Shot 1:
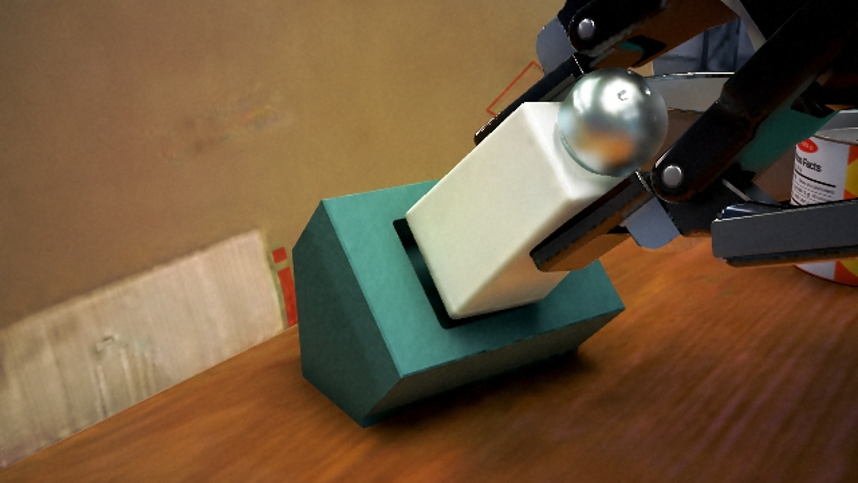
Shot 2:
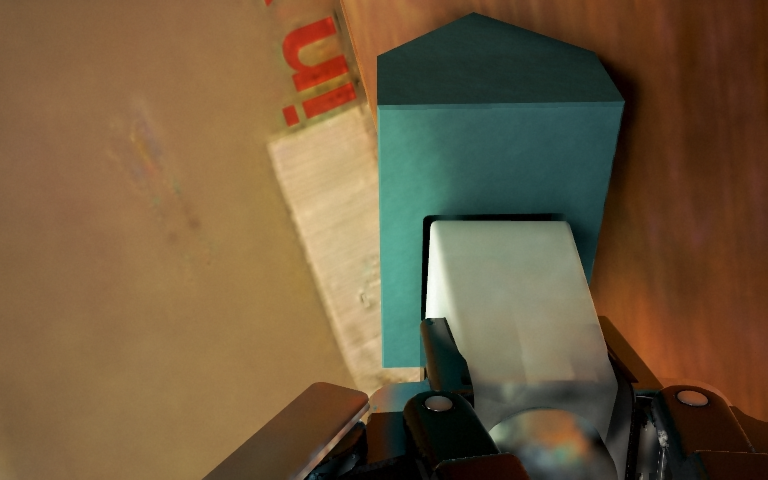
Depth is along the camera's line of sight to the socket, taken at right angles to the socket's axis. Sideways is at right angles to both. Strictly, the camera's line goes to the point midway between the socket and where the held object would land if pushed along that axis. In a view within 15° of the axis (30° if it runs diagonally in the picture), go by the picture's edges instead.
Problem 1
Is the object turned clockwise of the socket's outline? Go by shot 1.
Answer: Yes.
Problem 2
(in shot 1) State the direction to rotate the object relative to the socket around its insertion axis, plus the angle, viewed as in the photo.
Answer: counterclockwise, 2°
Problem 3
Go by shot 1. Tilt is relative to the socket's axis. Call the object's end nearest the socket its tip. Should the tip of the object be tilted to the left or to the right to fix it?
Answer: The tip should be tilted to the right.
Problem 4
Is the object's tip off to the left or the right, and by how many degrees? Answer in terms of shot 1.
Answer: The left, 3°
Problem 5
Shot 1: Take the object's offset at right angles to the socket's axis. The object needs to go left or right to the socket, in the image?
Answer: Left
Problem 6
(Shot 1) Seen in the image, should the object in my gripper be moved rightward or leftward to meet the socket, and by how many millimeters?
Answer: Leftward, 1 mm
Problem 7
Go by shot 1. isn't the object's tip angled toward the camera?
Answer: yes
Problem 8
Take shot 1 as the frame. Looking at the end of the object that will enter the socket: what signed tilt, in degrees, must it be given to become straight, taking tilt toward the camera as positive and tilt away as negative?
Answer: -4°
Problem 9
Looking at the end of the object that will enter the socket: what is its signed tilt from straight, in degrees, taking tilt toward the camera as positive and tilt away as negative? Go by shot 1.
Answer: 4°
